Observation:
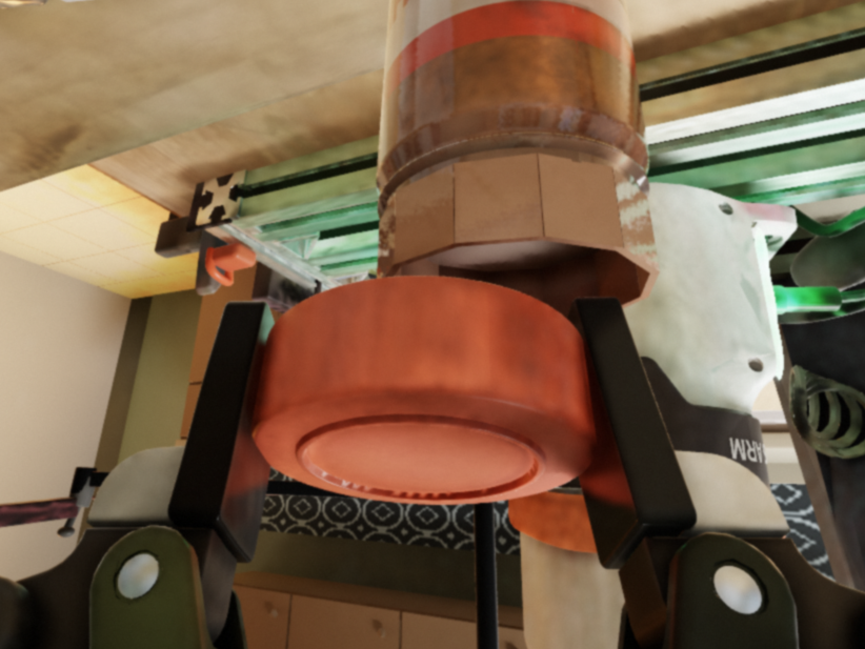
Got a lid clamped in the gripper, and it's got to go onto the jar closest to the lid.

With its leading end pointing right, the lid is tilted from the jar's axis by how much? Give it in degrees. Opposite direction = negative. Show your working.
Leading end at (421, 365)
10 mm back along its center line: (420, 418)
If it were straight, that would be at (420, 422)
The difference has a component of 1.3 px right
At about 5.76 px/mm, that's 1.3 / 5.76 = 0.2 mm
Its tail end leans asin(0.2 / 10) = 1° that way, so its leading end points left
=> -1

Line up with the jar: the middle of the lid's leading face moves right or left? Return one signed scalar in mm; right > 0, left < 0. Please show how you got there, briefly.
Leading end at (421, 365), jar at (510, 293)
Gap along the axis ≈ 13.9 mm
Pushed straight on, it lands at (422, 293)
Its miss has a component of 88.0 px left
Scale that way ≈ 5.33 px/mm
Offset = 88.0 / 5.33 = 16.5 mm
=> 16.5

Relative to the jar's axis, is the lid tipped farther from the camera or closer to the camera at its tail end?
closer

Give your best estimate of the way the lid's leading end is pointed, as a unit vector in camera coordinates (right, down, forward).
[0.06, -0.79, 0.61]

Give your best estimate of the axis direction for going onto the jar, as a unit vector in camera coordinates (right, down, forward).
[0.04, -0.92, 0.38]
